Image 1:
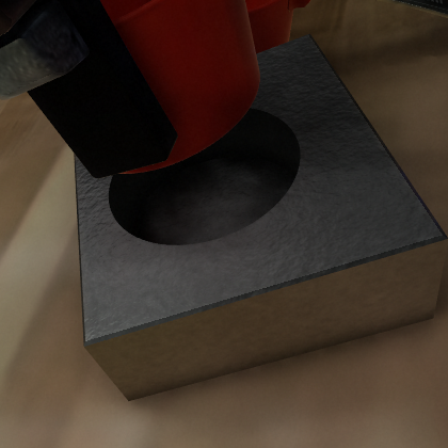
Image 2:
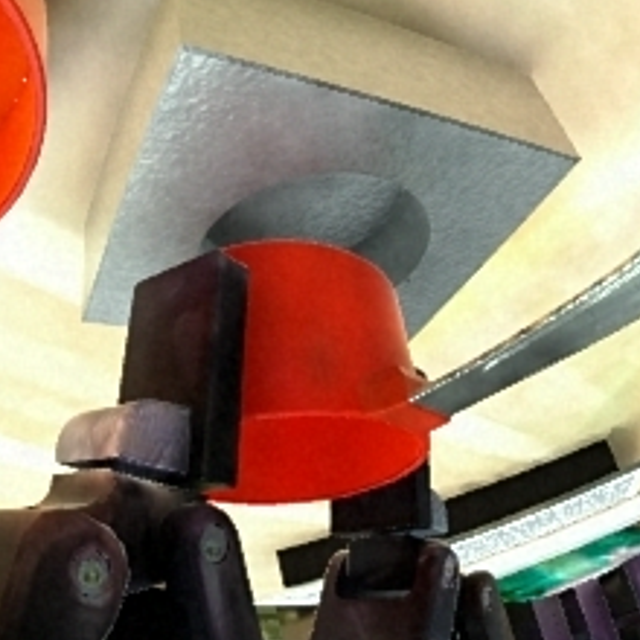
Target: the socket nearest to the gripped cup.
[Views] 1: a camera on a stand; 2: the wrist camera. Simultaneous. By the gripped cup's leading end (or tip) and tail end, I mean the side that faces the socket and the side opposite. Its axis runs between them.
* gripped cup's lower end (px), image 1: (167, 115)
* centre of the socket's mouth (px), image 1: (199, 169)
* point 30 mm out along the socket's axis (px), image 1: (167, 69)
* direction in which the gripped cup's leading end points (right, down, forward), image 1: [0.37, 0.60, 0.71]
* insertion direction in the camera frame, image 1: [0.31, 0.56, 0.77]
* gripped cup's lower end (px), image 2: (274, 308)
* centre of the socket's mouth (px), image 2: (315, 257)
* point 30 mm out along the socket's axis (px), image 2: (344, 376)
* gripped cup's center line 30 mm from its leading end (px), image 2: (285, 443)
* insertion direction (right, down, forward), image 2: [-0.24, -0.74, 0.63]
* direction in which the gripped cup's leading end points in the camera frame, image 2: [-0.15, -0.76, 0.64]
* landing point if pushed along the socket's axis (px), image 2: (266, 261)
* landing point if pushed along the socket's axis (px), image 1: (180, 151)
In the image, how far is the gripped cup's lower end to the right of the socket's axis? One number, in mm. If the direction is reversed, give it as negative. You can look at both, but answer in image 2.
-10.9
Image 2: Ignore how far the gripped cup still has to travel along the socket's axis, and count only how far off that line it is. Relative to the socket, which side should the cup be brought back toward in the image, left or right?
Right
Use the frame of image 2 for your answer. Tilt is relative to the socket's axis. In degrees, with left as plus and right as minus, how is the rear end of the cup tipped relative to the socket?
+5.5°
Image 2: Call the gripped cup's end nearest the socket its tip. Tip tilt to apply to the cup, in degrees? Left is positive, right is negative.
+5.5°
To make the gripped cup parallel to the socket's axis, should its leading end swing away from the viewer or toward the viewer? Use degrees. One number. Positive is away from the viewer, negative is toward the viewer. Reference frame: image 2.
0.4
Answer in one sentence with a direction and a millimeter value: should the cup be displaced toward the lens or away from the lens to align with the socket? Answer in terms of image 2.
It should be displaced 2.2 mm away from the lens.
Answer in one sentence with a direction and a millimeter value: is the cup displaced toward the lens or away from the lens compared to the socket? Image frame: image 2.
It is displaced 2.2 mm toward the lens.
